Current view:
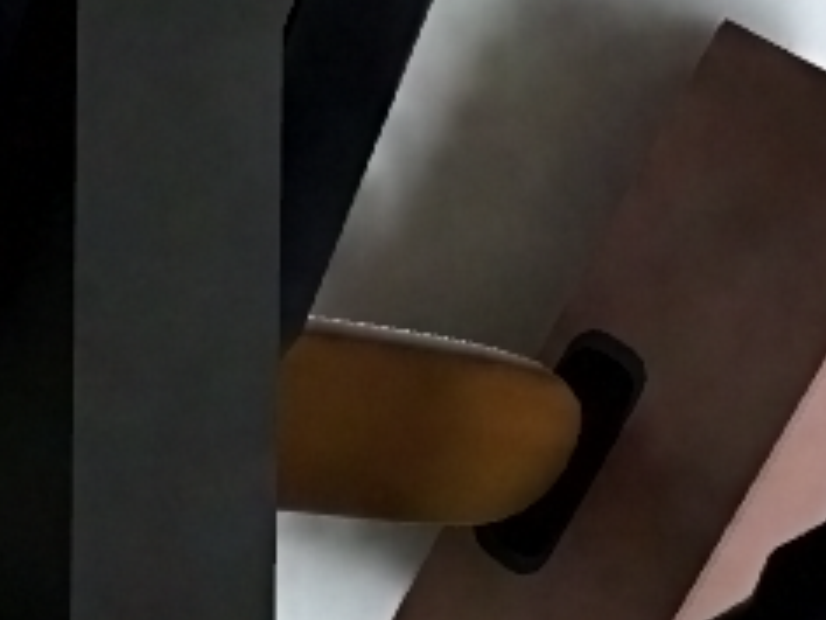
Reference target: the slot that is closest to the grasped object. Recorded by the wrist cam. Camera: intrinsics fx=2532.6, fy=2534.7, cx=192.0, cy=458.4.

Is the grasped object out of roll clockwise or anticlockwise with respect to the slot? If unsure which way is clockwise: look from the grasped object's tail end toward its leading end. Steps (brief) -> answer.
Across its leading end, its midline runs from (531, 493) to (580, 410)
Matched to the slot, that would run from (533, 495) to (577, 408)
So it's rolled about 5° clockwise
So: clockwise
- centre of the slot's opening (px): (558, 452)
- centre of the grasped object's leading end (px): (555, 452)
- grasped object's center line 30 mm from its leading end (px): (347, 419)
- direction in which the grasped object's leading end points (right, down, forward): [0.71, 0.09, 0.69]

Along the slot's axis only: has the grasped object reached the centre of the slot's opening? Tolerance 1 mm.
yes
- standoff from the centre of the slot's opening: 0.0 mm
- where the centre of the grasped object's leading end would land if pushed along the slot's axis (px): (555, 452)
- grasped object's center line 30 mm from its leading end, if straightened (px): (351, 392)
